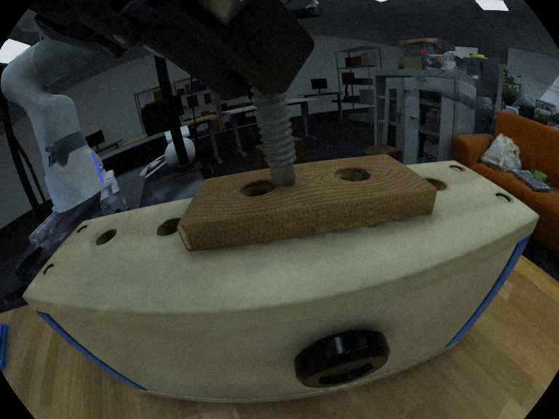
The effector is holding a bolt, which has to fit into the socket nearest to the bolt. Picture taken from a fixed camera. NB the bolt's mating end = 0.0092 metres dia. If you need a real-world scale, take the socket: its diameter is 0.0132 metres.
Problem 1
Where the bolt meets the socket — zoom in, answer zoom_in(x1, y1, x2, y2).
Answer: zoom_in(200, 90, 340, 230)
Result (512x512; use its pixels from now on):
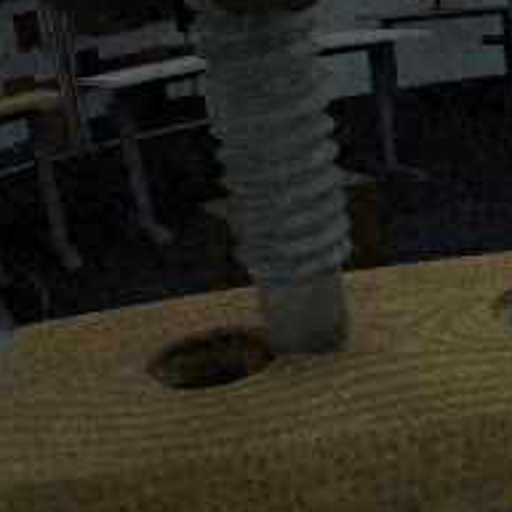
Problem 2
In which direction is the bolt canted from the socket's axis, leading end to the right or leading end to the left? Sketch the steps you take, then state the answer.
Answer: Leading end at (308, 336)
30 mm back along its center line: (255, 35)
If it were straight, that would be at (265, 33)
The difference has a component of 10.2 px to the left
At about 11.38 px/mm, that's 10.2 / 11.38 = 0.9 mm
Its tail end leans asin(0.9 / 30) = 2° that way, so its leading end points to the right
Answer: right
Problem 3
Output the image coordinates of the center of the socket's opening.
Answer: (212, 356)
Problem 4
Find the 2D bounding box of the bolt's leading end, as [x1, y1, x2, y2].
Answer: [267, 318, 350, 356]
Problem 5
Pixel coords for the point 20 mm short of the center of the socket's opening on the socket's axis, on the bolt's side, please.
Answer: (175, 161)
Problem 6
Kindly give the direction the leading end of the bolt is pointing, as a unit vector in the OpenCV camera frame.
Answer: [0.16, 0.83, 0.54]
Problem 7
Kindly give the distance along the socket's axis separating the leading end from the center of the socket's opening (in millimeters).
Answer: 0.4 mm
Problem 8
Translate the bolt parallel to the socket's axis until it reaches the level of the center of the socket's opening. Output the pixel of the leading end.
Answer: (309, 340)
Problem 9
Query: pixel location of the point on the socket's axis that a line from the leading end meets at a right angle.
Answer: (211, 352)
